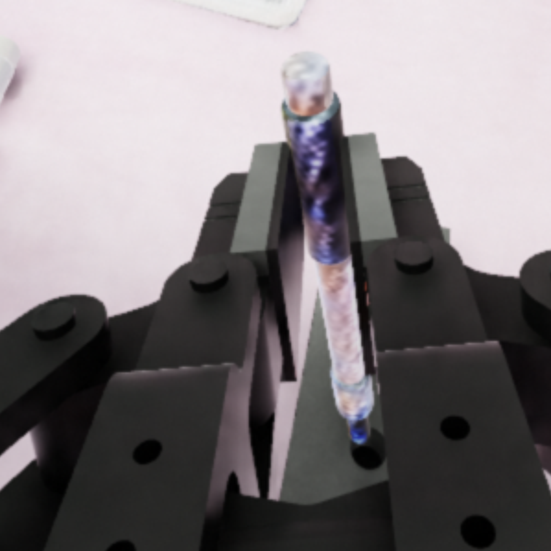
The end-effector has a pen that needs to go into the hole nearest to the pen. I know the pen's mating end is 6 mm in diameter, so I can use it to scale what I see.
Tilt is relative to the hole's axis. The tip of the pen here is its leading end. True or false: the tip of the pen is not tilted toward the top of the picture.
True

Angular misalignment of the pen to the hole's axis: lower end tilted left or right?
Right

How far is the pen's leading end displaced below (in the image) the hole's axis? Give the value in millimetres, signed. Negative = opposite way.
-1.8

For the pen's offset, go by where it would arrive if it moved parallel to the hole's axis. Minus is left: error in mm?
-3.0 mm

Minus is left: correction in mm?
3.0 mm

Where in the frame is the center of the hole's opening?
(368, 448)

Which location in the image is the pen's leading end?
(359, 433)

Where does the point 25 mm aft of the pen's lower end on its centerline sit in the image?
(353, 392)

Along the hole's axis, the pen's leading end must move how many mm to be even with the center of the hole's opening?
Can't tell exactly from nearly end-on: about 0 to 26 mm. A look from the side would settle it.

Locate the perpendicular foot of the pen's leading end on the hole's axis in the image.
(370, 440)

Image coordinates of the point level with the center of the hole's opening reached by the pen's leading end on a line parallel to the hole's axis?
(358, 441)
